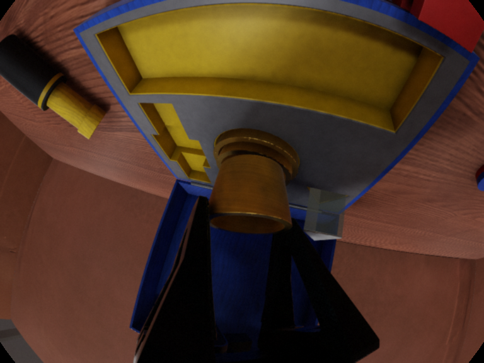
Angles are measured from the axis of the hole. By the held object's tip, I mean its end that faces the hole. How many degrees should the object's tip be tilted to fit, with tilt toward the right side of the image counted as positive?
10.2°
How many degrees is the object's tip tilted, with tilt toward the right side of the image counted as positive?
-10.2°
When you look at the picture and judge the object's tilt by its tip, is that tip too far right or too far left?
The tip is too far left.
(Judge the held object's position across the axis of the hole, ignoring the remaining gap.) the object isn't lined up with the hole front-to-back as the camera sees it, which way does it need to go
back, away from the camera
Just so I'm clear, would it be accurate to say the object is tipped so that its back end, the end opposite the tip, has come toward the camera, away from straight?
Yes
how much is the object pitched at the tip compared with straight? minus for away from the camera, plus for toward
-2.6°
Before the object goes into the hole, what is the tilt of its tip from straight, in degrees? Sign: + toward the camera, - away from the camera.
-2.6°
